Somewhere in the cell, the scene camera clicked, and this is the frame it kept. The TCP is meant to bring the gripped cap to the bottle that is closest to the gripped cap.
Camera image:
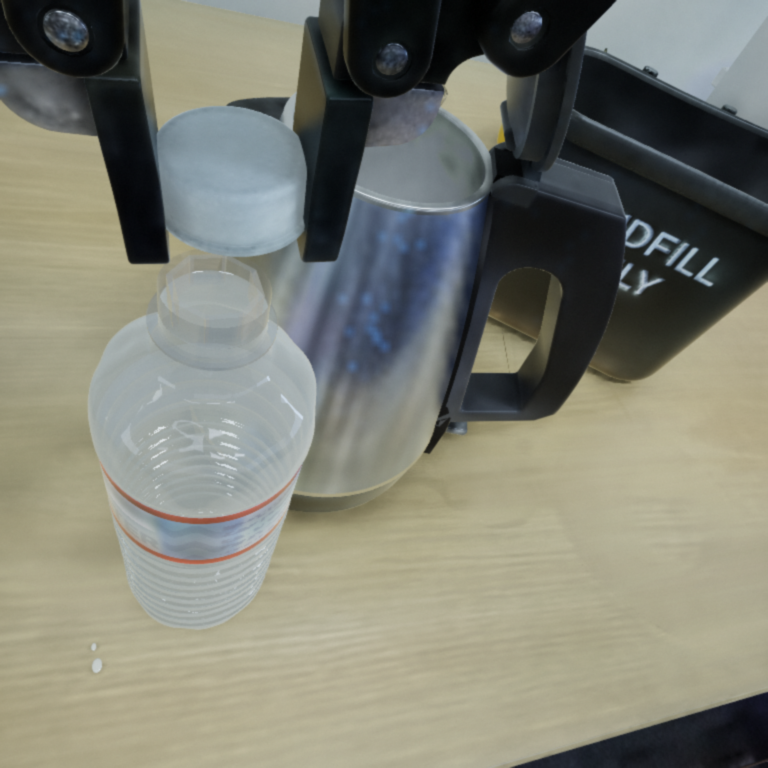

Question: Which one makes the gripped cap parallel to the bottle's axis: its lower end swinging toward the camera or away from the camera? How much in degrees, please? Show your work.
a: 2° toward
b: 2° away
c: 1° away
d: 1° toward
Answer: If it were straight, the gripped cap would be seen about 53° from end-on
It's seen about 51° from end-on
Its top leans 53 - 51 = 2° toward the camera, so its lower end points away from the camera
Answer: a
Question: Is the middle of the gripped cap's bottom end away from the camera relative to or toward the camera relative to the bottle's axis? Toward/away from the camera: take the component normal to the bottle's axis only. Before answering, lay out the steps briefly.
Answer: Lower end at (234, 203), bottle at (216, 285)
Gap along the axis ≈ 25.2 mm
Pushed straight on, it lands at (227, 296)
Its miss has a component of 9.7 px toward the camera
Scale that way ≈ 3.16 px/mm
Offset = 9.7 / 3.16 = 3.1 mm
Answer: toward
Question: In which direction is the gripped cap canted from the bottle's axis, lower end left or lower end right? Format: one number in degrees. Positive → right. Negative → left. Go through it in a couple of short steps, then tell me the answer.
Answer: Lower end at (234, 203)
10 mm back along its center line: (233, 157)
If it were straight, that would be at (238, 156)
The difference has a component of 4.7 px left
At about 5.91 px/mm, that's 4.7 / 5.91 = 0.8 mm
Its top leans asin(0.8 / 10) = 5° that way, so its lower end points right
Answer: 5
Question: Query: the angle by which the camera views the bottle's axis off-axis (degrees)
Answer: 45
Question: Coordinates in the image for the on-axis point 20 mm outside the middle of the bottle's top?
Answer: (220, 213)
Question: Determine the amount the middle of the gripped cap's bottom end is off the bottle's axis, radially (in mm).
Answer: 4.0
